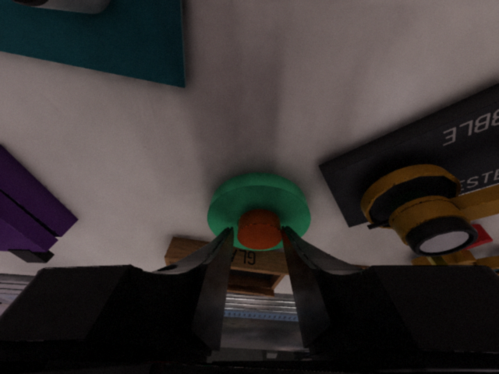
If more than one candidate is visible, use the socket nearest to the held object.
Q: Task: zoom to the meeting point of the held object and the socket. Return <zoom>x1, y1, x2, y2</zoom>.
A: <zoom>190, 150, 290, 250</zoom>
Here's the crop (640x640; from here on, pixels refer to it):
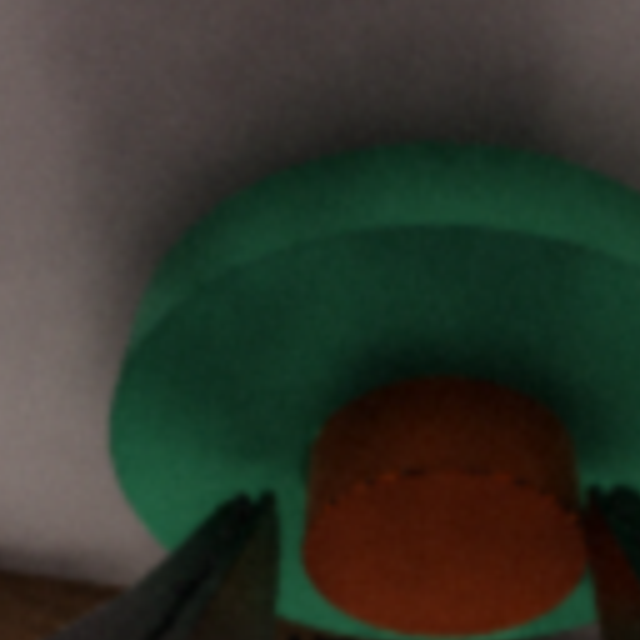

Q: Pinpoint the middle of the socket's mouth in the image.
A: (436, 476)

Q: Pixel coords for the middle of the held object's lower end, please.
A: (442, 466)

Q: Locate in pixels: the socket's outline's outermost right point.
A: (572, 478)

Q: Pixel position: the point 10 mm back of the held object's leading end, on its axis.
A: (443, 528)

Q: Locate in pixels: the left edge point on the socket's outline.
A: (301, 475)

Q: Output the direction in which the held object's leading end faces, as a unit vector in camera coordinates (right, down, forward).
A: [0.02, -0.64, 0.77]

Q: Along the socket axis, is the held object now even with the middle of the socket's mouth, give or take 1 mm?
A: yes

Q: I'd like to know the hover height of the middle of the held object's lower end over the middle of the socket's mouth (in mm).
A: 0.7

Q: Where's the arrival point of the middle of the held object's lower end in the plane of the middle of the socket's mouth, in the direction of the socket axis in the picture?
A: (442, 462)

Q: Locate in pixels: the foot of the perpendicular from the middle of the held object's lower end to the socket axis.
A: (436, 480)
